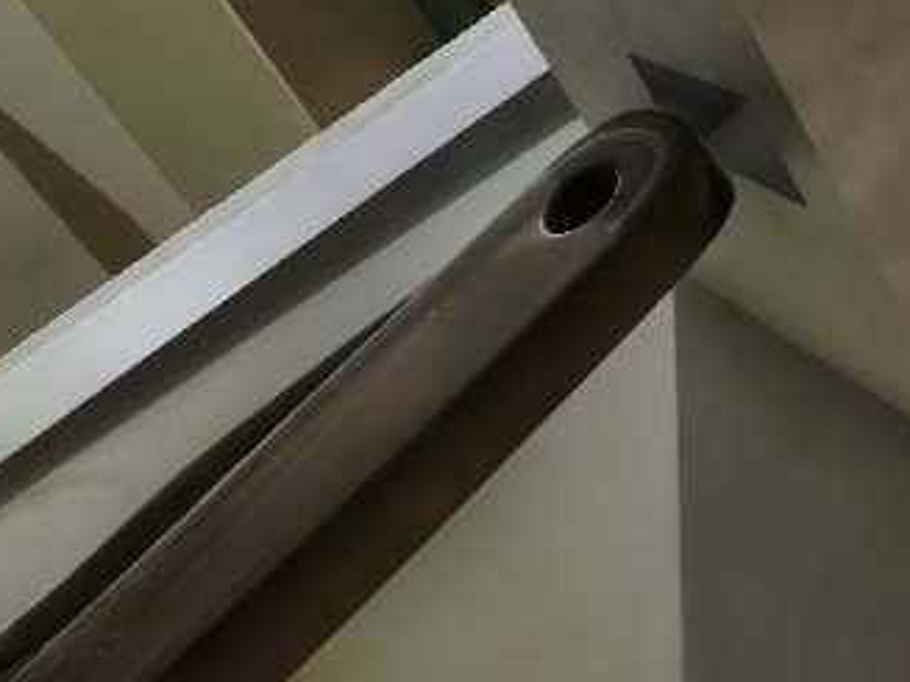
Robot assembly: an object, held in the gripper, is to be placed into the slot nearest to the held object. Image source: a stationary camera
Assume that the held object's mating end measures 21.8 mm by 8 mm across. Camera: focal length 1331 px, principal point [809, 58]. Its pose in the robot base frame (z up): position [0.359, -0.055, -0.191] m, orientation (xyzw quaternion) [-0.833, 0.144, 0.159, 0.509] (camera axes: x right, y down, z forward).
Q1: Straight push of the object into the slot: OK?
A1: No. Tilt the object's back end 7° toward the top of the picture and 4° toward the viewer, pivoting on its leading end. Then guide it straight in.
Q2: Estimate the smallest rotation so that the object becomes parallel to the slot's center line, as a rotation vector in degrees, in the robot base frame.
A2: [-4, 7, 0]
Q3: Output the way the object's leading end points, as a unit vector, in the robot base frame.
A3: [0.85, 0.50, 0.13]
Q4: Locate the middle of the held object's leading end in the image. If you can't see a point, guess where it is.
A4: [695, 137]
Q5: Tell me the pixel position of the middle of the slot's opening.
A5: [711, 124]
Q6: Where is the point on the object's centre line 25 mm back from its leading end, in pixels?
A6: [510, 317]
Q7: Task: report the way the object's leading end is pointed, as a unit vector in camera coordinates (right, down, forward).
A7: [0.68, -0.67, 0.29]
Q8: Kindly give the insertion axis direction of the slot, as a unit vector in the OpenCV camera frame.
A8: [0.74, -0.57, 0.36]
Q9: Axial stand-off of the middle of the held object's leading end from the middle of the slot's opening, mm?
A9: 2.2 mm
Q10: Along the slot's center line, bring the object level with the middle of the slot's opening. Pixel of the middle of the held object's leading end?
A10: [711, 124]
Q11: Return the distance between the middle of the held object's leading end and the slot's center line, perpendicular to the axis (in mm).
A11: 0.3 mm
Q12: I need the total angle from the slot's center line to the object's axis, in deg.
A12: 8°
